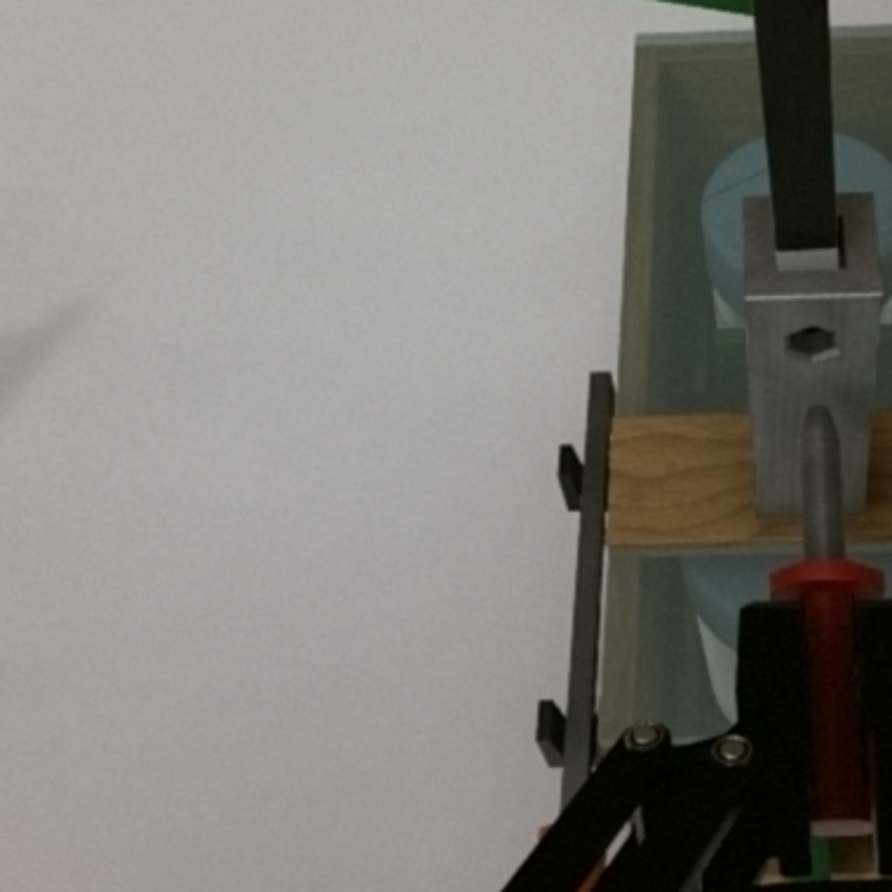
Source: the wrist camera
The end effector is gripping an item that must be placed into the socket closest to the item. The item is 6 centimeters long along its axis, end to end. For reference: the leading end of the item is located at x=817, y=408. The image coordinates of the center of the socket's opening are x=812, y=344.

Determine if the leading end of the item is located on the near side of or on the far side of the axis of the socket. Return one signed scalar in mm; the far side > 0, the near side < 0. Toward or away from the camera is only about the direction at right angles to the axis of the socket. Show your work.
Leading end at x=817, y=408, socket at x=812, y=344
Gap along the axis ≈ 8.4 mm
Pushed straight in, it lands at x=815, y=363
Its miss has a component of 18.7 px to the far side
Scale that way ≈ 3.75 px/mm
Offset = 18.7 / 3.75 = 5.0 mm
So: 5.0
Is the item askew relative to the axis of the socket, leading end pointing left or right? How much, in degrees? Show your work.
Leading end at x=817, y=408
50 mm back along its center line: x=833, y=748
If it were straight, that would be at x=835, y=738
The difference has a component of 2.6 px left
At about 7.75 px/mm, that's 2.6 / 7.75 = 0.3 mm
Its tail end leans asin(0.3 / 50) = 0° that way
So: 0°
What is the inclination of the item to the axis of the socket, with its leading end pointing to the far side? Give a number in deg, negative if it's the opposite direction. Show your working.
Leading end at x=817, y=408
50 mm back along its center line: x=833, y=748
If it were straight, that would be at x=835, y=738
The difference has a component of 11.3 px to the far side
At about 2.55 px/mm, that's 11.3 / 2.55 = 4.4 mm
Its tail end leans asin(4.4 / 50) = 5° that way, so its leading end points to the near side
So: -5
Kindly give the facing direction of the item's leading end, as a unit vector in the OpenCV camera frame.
[0.00, -0.86, 0.51]
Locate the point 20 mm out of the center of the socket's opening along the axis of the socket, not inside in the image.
x=818, y=458
